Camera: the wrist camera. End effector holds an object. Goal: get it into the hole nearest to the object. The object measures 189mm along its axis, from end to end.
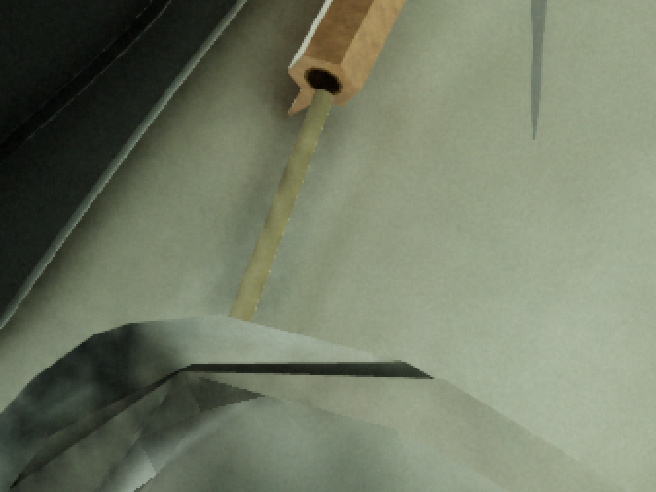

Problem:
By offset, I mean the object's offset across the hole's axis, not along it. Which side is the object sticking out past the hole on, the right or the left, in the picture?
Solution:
right
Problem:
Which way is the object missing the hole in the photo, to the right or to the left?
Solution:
It's missing it to the right.
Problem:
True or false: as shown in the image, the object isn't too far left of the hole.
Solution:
True
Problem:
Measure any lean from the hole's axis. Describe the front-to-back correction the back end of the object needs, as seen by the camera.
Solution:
Leaning toward the camera
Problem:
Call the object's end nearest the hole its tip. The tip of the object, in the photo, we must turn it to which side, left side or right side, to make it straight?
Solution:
right
